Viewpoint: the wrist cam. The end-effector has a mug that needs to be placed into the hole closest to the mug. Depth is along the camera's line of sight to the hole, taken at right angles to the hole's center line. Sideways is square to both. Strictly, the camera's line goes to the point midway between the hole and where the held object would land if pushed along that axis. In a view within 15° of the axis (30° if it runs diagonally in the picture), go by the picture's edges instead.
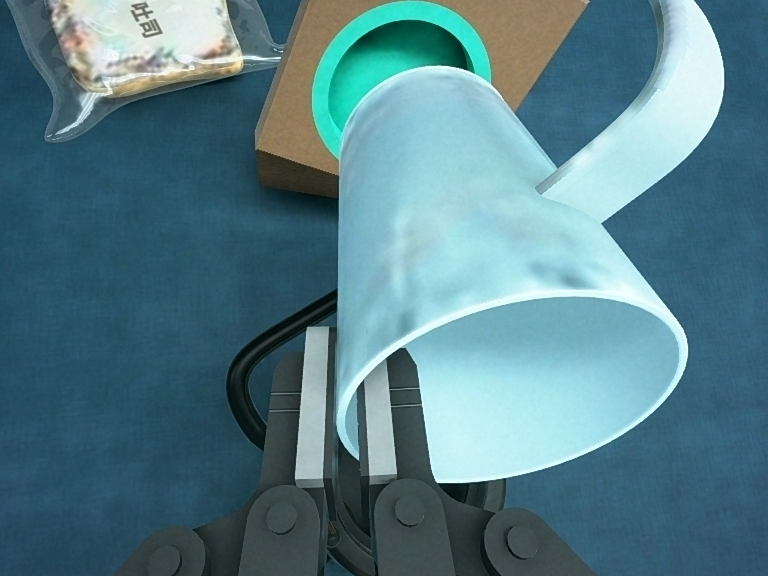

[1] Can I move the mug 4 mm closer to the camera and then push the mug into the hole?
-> No. That move goes the wrong way. Swing the mug's back end 4 degrees right, pivoting on its leading end. Shift the mug 4 mm farther from the camera. Then guide it straight in.

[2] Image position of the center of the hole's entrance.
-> x=403, y=100

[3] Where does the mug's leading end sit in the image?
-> x=426, y=152

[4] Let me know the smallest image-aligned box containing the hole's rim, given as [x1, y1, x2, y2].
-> [328, 19, 475, 166]

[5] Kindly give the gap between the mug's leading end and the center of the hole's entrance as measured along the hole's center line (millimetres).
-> 48

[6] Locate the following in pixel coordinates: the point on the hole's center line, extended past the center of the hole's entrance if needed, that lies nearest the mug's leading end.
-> x=430, y=159

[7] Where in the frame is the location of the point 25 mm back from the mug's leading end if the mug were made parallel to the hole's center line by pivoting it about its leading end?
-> x=444, y=192

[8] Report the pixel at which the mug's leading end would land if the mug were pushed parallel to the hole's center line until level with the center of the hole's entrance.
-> x=398, y=93

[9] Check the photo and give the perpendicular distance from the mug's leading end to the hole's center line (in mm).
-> 4
